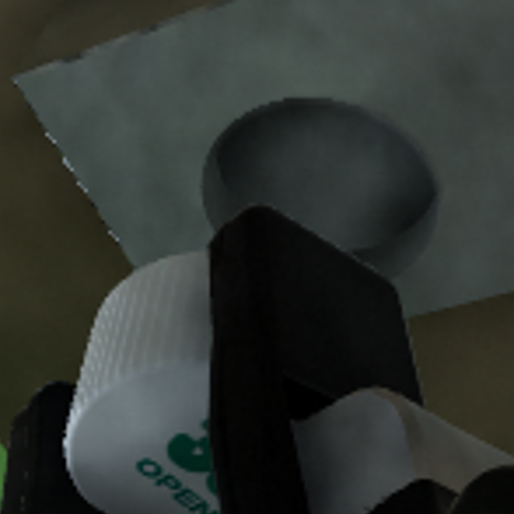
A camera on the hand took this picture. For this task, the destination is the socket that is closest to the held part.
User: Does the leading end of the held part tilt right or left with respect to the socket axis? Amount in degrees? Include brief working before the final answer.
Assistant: Leading end at (229, 355)
10 mm back along its center line: (219, 425)
If it were straight, that would be at (209, 422)
The difference has a component of 9.7 px right
At about 9.8 px/mm, that's 9.7 / 9.8 = 1.0 mm
Its back end leans asin(1.0 / 10) = 6° that way, so its leading end points left
Answer: left, 6°
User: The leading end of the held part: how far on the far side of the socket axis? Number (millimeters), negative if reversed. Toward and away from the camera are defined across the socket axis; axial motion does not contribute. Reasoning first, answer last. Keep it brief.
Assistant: Leading end at (229, 355), socket at (318, 200)
Gap along the axis ≈ 32.3 mm
Pushed straight in, it lands at (277, 185)
Its miss has a component of 4.0 px closer to the camera
Scale that way ≈ 6.16 px/mm
Offset = 4.0 / 6.16 = 0.6 mm
Answer: -0.6
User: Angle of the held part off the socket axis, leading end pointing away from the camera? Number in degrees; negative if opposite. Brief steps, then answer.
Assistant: Leading end at (229, 355)
10 mm back along its center line: (219, 425)
If it were straight, that would be at (209, 422)
The difference has a component of 0.5 px farther from the camera
At about 6.8 px/mm, that's 0.5 / 6.8 = 0.1 mm
Its back end leans asin(0.1 / 10) = 1° that way, so its leading end points closer to the camera
Answer: -1
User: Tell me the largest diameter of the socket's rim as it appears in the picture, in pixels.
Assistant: 239 px
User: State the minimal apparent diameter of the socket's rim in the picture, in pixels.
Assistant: 191 px
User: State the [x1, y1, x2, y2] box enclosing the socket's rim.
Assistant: [200, 98, 438, 292]
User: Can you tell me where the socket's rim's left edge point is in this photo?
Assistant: (202, 170)
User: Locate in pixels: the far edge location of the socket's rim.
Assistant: (294, 288)
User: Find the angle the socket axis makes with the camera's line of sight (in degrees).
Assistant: 37°
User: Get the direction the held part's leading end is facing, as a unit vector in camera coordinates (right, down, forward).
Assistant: [0.07, -0.56, 0.82]
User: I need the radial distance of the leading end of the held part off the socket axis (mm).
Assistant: 5.6 mm
